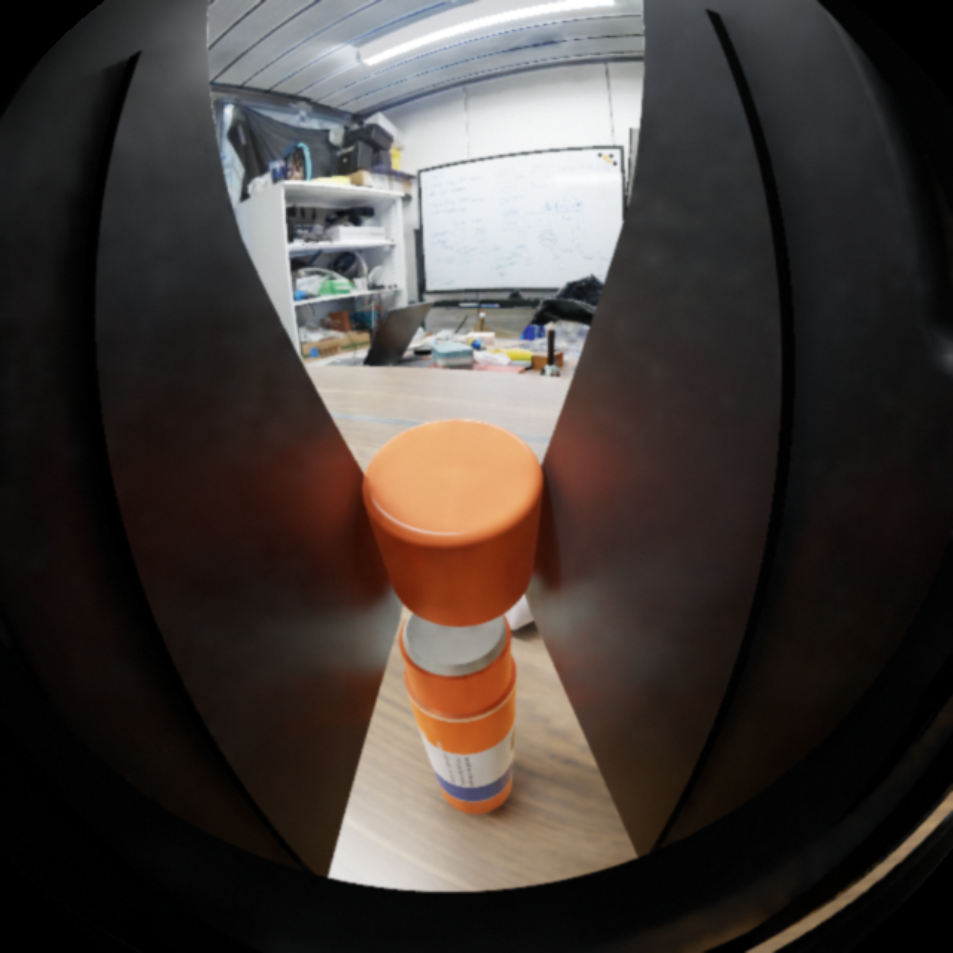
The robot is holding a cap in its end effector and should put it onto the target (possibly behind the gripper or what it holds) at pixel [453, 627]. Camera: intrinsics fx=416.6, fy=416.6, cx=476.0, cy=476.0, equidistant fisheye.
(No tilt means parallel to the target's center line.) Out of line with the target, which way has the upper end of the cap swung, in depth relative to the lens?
Toward the lens

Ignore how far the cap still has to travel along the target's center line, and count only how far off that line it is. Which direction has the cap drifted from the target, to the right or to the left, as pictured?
It has drifted to the right.

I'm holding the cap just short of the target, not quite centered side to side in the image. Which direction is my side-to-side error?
Rightward.

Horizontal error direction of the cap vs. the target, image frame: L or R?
R
